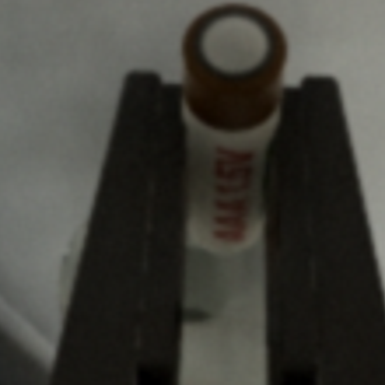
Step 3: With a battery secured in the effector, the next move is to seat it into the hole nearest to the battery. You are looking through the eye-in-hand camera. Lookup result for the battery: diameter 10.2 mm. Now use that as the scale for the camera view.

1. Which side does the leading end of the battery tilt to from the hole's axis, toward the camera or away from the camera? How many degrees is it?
away, 9 degrees

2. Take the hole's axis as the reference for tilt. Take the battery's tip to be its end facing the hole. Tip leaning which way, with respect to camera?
Away from the camera.

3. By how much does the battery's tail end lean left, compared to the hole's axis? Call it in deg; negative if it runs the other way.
1

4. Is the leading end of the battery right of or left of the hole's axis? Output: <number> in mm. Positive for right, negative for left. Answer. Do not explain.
3.9

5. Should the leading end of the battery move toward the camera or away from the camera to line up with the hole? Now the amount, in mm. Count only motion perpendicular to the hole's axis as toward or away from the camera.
toward, 3.6 mm

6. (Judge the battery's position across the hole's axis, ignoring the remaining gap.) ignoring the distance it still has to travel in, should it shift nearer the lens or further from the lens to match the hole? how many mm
nearer the lens, 3.6 mm
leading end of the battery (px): (224, 216)
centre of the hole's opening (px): (190, 283)
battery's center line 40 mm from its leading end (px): (233, 60)
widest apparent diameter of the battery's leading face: 80 px
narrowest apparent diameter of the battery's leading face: 74 px
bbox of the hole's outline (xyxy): [147, 246, 232, 322]
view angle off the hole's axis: 28 degrees
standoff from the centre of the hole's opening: 11.6 mm
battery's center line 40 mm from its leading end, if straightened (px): (241, 10)
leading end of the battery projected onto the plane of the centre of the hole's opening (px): (221, 261)
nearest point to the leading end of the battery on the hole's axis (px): (192, 239)
